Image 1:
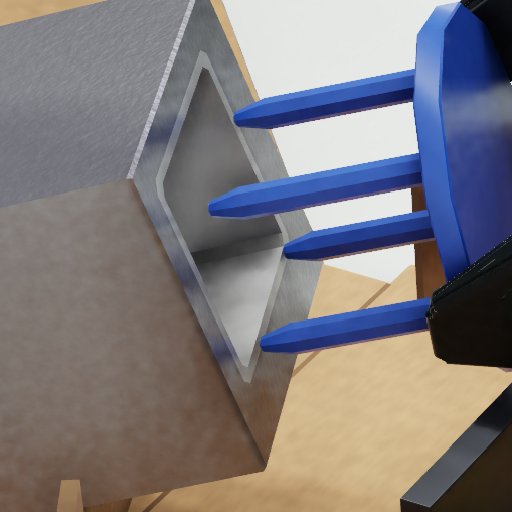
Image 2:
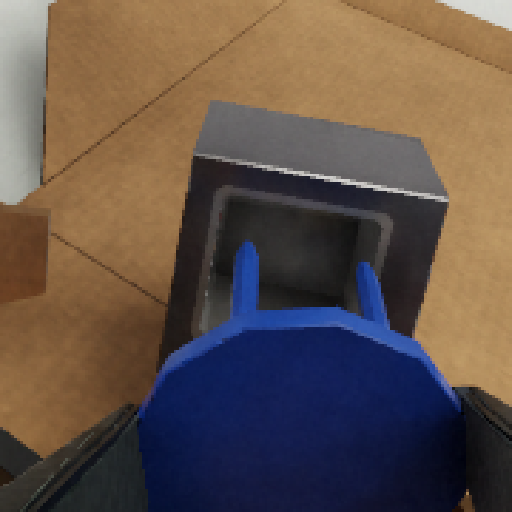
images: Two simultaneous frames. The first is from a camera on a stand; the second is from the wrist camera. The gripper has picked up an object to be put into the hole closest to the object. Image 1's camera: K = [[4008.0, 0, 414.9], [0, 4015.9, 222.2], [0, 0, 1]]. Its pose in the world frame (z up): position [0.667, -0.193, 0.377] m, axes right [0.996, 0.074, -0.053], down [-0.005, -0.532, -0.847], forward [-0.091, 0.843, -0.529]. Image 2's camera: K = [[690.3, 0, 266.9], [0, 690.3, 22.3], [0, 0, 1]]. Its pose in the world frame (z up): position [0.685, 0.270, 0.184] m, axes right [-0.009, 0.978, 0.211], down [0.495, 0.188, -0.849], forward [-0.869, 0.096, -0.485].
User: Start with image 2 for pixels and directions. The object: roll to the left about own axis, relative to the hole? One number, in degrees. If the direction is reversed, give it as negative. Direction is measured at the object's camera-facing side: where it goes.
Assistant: -1
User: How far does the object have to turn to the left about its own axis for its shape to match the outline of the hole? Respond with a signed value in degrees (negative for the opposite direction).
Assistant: 1
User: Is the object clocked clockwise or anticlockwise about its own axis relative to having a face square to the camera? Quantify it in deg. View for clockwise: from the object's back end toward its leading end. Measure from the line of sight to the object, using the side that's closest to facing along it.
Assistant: Clockwise, 14°
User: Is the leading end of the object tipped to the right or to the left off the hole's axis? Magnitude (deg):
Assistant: Left, 1°
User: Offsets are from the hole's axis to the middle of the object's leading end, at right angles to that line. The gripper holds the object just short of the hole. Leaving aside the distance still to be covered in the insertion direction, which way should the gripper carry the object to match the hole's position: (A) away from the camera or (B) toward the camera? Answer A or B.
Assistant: B
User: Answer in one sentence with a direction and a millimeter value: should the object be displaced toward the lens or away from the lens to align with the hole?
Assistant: It should be displaced 4.8 mm toward the lens.
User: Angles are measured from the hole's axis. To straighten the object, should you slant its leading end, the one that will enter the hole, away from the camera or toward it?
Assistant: away
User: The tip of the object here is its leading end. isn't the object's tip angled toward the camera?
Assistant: yes
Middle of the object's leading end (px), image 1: (247, 231)
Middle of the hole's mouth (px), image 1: (225, 215)
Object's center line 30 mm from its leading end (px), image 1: (442, 194)
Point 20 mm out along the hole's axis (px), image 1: (352, 187)
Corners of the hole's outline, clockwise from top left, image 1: (204, 61), (285, 240), (246, 373), (160, 189)
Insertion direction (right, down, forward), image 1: [-0.93, 0.20, 0.31]
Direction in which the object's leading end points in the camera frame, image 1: [-0.95, 0.18, 0.25]
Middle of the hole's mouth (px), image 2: (289, 279)
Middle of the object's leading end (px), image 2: (293, 303)
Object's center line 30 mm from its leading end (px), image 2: (298, 423)
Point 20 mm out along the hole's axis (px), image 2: (289, 342)
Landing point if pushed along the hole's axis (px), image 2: (293, 299)
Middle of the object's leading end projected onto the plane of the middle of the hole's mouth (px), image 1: (238, 233)
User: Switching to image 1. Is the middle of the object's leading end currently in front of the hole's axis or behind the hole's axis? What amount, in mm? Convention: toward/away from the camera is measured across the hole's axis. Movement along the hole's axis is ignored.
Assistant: Behind, 3.8 mm
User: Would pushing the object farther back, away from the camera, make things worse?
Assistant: Yes
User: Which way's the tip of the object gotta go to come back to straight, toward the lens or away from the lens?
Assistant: Away
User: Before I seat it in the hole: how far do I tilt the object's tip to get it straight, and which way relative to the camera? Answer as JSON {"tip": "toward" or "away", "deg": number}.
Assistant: {"tip": "away", "deg": 3}
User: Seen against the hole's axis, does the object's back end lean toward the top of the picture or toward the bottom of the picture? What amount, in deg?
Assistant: Down, 2°
